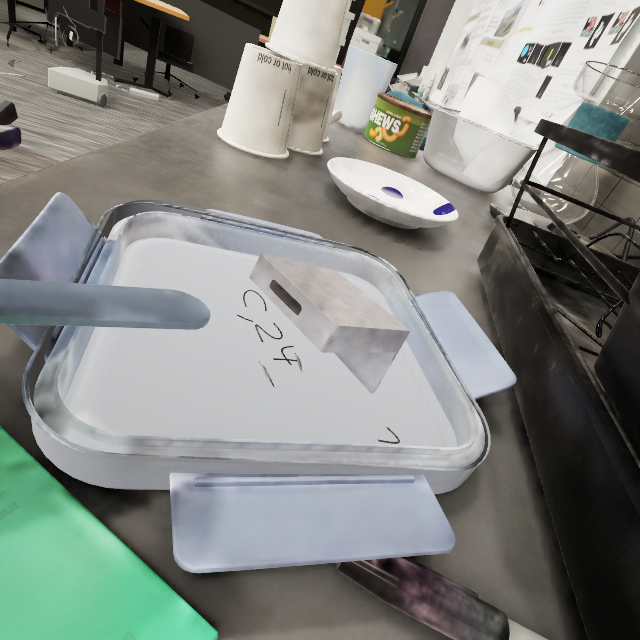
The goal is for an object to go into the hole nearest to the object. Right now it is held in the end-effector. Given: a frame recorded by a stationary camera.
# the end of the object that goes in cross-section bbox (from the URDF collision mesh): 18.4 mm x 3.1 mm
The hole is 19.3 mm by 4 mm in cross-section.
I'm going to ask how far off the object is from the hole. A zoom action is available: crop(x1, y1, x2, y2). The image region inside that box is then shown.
crop(0, 160, 370, 530)
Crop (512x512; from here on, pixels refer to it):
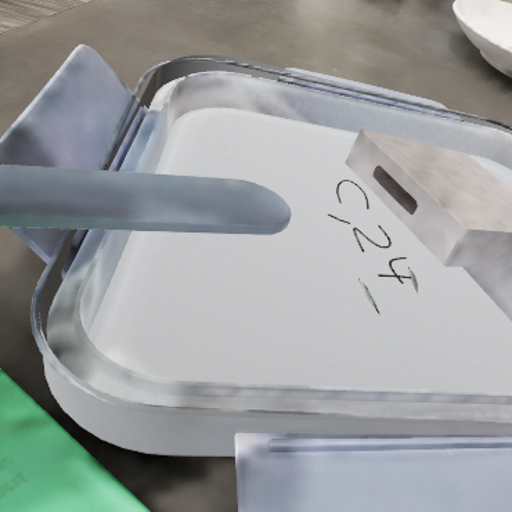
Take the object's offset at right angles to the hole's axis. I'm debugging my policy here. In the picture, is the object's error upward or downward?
Downward
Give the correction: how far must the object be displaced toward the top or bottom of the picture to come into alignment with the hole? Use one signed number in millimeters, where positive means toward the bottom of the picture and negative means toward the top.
-7.1 mm
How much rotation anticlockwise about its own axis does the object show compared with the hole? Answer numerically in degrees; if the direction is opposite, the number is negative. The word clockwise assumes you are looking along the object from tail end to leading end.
+2
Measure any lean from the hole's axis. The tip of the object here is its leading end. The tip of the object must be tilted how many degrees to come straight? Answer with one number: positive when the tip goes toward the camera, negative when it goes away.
-6°
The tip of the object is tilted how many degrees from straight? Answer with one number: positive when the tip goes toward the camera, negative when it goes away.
+6°
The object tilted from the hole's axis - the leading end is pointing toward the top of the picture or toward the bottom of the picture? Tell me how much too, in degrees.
4° up
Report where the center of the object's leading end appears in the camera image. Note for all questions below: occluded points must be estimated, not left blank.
(286, 207)
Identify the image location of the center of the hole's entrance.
(394, 189)
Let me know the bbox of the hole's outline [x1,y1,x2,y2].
[371, 163, 419, 216]
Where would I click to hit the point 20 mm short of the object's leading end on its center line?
(190, 205)
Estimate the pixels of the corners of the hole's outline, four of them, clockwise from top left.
(377, 163), (419, 203), (412, 216), (371, 176)
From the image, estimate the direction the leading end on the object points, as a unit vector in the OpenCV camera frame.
[0.73, 0.00, 0.68]
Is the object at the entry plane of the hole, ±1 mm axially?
no
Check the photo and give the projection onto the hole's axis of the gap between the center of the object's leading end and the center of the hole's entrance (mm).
31.6
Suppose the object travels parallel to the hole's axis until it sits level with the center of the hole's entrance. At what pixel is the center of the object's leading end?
(392, 216)
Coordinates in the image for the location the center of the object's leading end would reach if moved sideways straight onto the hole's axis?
(289, 174)
